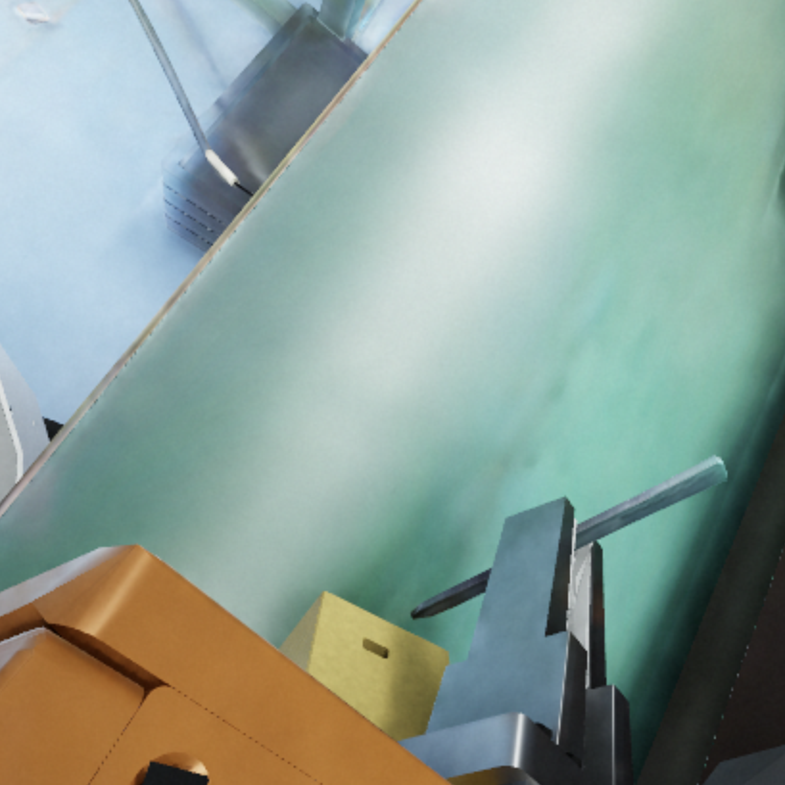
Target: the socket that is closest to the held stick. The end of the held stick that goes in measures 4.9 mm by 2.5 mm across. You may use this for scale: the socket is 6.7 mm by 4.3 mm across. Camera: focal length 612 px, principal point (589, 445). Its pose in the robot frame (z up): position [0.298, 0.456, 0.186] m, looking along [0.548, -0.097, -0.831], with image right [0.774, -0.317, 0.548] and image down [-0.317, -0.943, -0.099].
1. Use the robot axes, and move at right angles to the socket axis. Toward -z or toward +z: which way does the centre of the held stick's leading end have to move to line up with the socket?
+z

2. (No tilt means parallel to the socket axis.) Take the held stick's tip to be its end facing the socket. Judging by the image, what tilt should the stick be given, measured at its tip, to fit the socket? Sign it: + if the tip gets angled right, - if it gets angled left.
24.6°

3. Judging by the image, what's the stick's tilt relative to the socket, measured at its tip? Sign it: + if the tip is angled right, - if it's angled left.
-24.6°

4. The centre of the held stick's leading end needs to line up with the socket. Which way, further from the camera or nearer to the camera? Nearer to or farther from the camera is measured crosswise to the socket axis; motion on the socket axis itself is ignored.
Nearer

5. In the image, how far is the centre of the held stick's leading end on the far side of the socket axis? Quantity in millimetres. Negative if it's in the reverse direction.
6.8

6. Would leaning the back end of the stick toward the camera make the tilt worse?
Yes

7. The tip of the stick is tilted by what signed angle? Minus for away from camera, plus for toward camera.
-5.1°

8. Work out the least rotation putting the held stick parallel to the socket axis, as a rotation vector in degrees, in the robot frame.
[-16, 4, 19]

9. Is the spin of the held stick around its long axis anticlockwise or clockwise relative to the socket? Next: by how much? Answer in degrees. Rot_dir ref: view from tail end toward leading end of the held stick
Unclear from this view: somewhere between 3.0° clockwise and 36.0° anticlockwise. I'd look again from closer, or from another side.

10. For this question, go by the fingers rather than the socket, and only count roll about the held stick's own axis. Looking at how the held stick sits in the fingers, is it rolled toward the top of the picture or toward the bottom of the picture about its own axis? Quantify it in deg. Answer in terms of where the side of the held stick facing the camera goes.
Hard to tell from this view: somewhere between 14.0° up and 24.0° down. I'd look again from closer, or from another side.

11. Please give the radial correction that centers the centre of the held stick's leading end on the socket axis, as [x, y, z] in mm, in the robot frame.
[-4.8, 1.8, 4.9]
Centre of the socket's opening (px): (375, 648)
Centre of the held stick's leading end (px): (412, 615)
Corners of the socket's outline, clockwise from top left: (363, 636), (388, 648), (388, 660), (362, 648)
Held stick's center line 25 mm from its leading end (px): (503, 571)
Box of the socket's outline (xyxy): [362, 636, 388, 660]
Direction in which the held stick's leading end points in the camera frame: [-0.89, 0.44, 0.12]
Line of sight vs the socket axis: 60.6°
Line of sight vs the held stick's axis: 62.5°
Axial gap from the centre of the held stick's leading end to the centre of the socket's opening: 8.1 mm
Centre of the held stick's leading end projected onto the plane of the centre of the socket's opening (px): (392, 641)
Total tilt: 25.1°
